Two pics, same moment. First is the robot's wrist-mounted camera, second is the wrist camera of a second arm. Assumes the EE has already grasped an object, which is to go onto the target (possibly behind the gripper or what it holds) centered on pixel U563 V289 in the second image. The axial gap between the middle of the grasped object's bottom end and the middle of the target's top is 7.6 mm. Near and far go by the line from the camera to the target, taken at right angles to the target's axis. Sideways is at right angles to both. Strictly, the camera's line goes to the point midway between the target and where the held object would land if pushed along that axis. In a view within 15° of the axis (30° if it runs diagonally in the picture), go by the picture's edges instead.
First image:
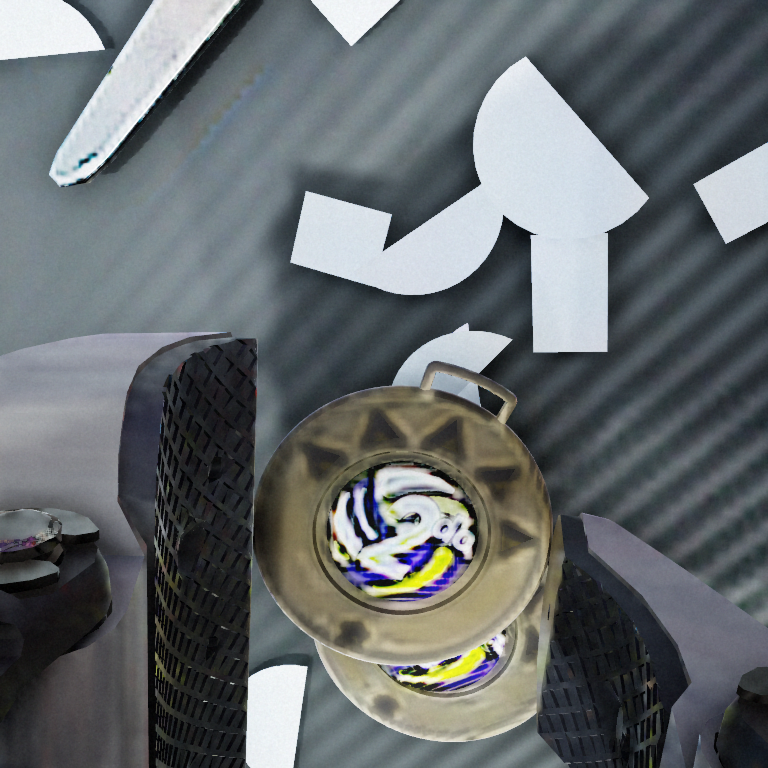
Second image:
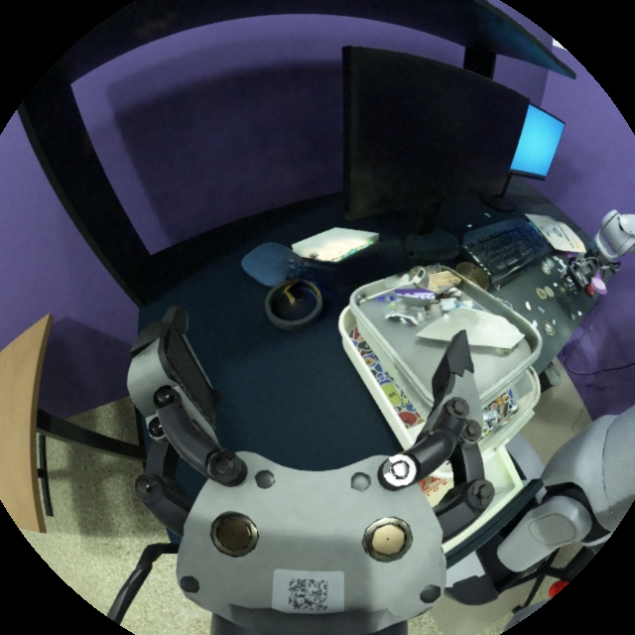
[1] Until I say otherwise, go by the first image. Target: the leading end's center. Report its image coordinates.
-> [407, 516]
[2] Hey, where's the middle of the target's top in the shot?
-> [444, 619]
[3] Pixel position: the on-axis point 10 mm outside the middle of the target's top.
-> [437, 659]
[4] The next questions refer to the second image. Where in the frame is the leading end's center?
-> [565, 285]
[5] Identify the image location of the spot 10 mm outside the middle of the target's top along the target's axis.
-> [564, 287]
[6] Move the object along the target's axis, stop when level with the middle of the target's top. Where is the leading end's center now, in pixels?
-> [564, 286]
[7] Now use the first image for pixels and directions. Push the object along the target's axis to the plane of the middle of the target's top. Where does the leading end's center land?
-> [414, 494]
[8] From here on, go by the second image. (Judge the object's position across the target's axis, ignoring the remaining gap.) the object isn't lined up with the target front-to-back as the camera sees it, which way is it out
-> back, away from the camera
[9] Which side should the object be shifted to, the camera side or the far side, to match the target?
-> The camera side, 18.7 mm.
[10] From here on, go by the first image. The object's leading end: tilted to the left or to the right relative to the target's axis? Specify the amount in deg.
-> 9° left
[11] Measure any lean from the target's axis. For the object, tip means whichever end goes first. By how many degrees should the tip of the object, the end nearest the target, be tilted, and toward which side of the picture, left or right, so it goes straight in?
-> 9° to the right
